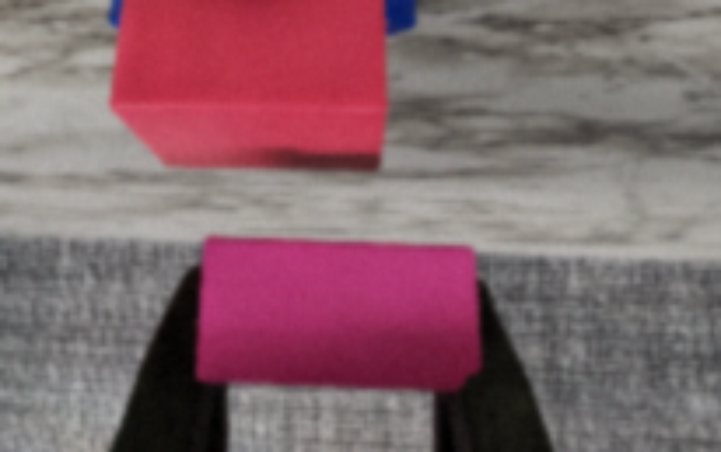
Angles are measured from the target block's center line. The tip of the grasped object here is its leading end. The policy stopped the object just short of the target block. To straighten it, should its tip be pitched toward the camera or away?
Its tip should be pitched away from the camera.

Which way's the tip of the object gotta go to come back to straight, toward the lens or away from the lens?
Away

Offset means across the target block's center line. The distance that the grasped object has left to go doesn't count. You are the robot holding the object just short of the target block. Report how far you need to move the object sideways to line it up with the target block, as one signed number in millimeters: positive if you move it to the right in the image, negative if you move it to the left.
-9.2 mm

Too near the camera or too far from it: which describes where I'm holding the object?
Too far from it.
